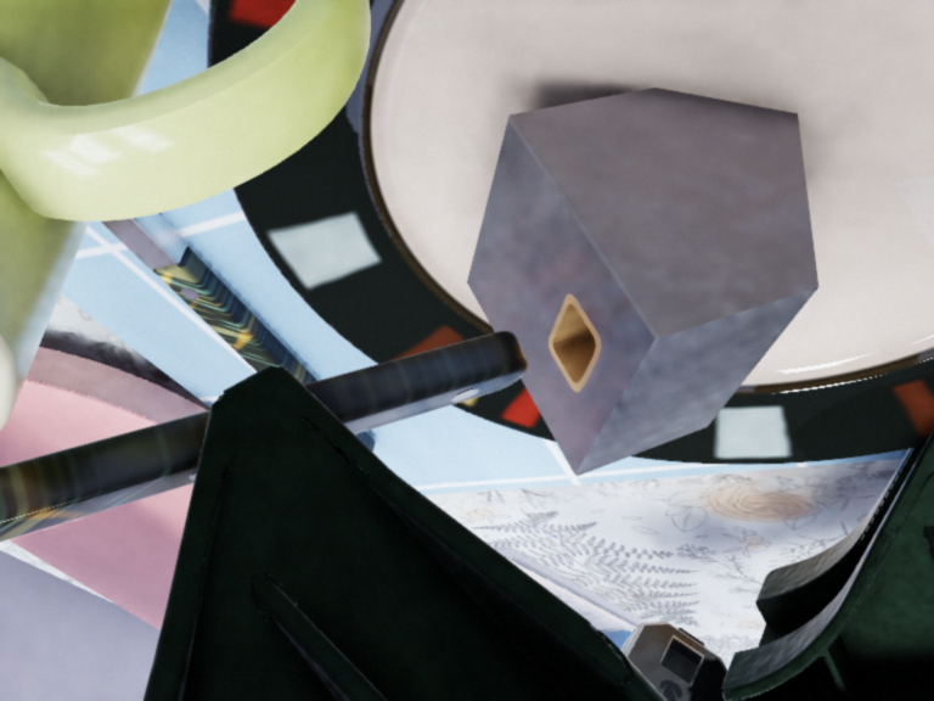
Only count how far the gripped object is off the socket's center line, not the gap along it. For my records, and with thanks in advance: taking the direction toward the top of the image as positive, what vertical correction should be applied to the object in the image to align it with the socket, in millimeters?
-1 mm
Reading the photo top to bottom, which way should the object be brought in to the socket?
Toward the bottom
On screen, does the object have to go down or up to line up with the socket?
Down
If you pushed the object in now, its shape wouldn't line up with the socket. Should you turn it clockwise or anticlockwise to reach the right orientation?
Turn it anticlockwise.
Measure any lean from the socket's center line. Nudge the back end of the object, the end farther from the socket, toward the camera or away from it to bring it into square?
Away from it
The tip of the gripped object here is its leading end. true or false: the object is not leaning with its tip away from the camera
false
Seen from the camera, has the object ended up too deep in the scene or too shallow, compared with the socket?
Too deep
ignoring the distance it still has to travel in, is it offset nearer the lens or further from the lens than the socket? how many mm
further from the lens, 5 mm
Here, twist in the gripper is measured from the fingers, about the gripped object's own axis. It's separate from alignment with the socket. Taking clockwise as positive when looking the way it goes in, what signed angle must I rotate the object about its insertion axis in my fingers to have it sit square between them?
-13°
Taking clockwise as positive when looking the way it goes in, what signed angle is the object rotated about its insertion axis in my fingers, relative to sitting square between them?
13°
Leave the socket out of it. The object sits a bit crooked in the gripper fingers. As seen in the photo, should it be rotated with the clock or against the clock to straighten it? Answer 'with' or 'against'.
against
